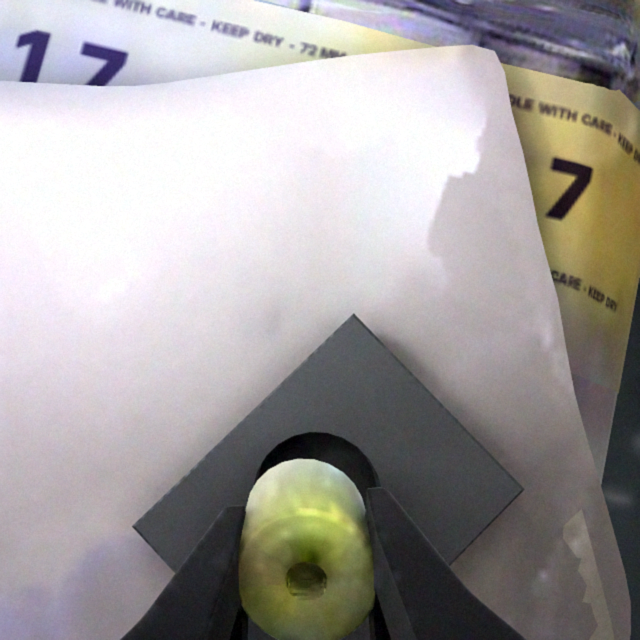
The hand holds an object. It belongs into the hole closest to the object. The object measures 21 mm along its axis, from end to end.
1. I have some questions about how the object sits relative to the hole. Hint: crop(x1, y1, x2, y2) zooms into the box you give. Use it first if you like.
crop(150, 350, 440, 640)
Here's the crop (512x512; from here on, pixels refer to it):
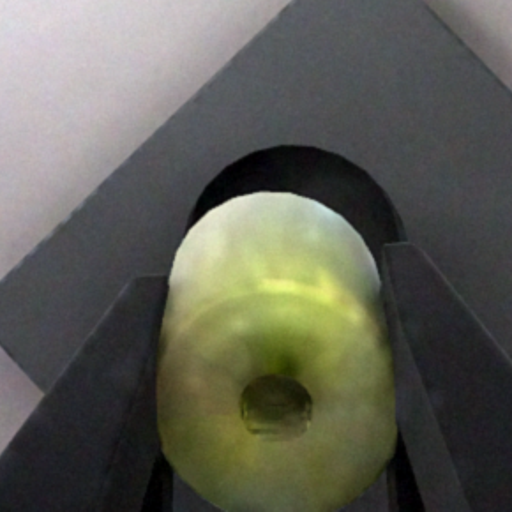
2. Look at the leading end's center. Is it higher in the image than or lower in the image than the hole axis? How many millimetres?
0.4 mm higher
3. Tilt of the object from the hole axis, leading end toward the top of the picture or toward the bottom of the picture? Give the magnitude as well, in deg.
13 degrees up
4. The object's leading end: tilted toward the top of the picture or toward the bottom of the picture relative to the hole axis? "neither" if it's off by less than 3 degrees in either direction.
up
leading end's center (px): (275, 295)
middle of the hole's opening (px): (296, 263)
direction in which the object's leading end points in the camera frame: [-0.02, -0.12, 0.99]
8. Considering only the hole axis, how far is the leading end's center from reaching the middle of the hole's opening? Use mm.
Can't tell exactly from nearly end-on: roughly 17 to 32 mm. A look from the side would help.
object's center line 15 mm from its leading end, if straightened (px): (276, 326)
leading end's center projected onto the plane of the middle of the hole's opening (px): (275, 260)
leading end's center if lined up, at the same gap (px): (301, 299)
